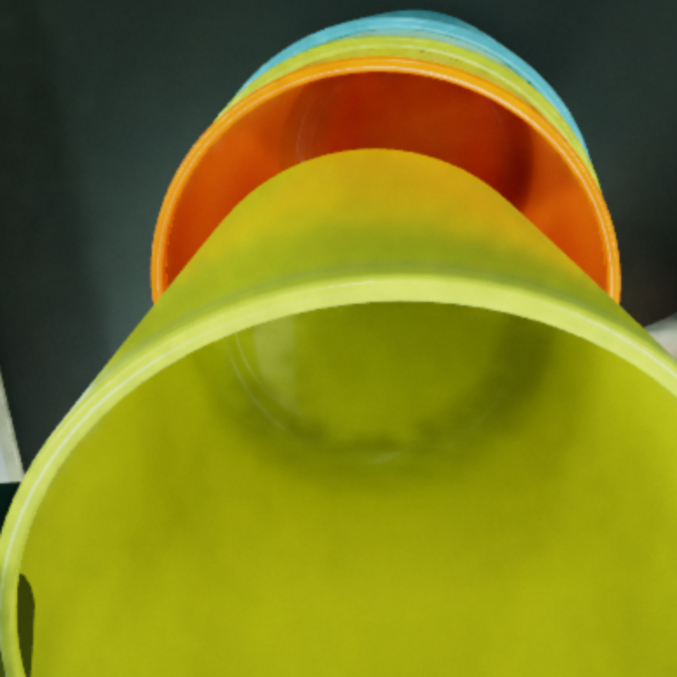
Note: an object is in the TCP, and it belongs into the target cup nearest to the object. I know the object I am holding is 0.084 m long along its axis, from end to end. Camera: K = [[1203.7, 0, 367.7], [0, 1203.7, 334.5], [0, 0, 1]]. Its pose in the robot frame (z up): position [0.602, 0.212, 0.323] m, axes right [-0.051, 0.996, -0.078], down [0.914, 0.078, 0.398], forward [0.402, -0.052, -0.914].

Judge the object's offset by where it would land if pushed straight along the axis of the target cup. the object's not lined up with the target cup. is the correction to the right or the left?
to the right

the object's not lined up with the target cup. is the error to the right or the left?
to the left

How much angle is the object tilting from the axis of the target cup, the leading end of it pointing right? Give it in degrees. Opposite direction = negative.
-5.9

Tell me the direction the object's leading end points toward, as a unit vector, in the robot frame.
[0.00, -0.10, -0.99]

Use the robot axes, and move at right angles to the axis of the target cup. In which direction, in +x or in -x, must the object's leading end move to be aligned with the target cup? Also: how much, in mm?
0.5 mm -x

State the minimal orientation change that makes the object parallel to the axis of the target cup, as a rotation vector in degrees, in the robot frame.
[6, 0, 0]

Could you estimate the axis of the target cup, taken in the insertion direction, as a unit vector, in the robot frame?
[0.00, 0.00, -1.00]

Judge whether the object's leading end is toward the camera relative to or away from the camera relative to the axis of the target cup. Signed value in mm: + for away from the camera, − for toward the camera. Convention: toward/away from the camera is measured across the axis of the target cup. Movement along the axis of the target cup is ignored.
0.7

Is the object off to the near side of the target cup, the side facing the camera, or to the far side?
far

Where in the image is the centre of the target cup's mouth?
(382, 294)

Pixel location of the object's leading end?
(372, 313)

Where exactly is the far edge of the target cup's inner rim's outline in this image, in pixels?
(345, 484)

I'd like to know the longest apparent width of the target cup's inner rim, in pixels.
445

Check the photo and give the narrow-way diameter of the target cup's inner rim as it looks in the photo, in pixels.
413

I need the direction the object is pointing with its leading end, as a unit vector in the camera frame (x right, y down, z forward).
[-0.02, -0.41, 0.91]

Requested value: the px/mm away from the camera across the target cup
5.6

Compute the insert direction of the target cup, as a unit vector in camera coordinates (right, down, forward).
[0.08, -0.40, 0.91]

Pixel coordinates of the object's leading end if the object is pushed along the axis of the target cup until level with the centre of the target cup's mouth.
(375, 297)
